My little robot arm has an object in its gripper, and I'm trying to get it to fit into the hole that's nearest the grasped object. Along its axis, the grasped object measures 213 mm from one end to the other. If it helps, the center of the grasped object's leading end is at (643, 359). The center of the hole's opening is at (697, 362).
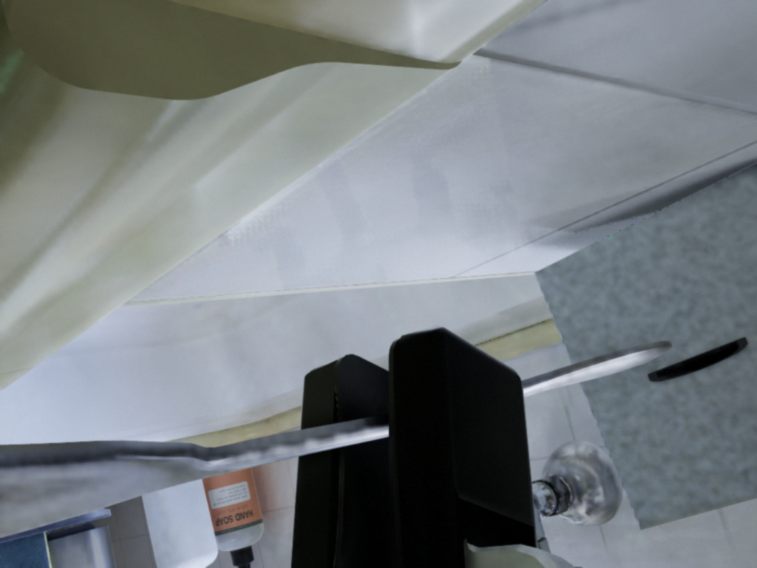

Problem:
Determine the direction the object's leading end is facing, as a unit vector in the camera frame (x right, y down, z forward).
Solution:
[0.59, 0.02, 0.81]
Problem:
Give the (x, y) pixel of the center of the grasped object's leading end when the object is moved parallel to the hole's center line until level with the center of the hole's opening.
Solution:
(683, 351)
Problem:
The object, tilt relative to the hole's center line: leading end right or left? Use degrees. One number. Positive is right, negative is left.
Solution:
0.6
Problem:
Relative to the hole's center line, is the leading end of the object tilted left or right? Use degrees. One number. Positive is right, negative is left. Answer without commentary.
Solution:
0.6
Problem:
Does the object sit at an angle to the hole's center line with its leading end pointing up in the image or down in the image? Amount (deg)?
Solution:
down, 0.8°
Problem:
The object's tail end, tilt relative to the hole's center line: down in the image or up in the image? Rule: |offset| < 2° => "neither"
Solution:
neither
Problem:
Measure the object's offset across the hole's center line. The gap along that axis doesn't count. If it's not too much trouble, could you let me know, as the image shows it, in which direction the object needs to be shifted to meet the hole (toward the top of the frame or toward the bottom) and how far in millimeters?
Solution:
Toward the bottom of the frame, 2.8 mm
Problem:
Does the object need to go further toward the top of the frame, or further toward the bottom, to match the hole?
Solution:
Further toward the bottom
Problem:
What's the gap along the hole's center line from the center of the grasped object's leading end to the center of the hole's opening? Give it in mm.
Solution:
Unclear when looking along the axis: probably 17 to 41 mm. A look from the side would settle it.
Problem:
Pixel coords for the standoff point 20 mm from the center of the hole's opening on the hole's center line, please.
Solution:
(675, 368)
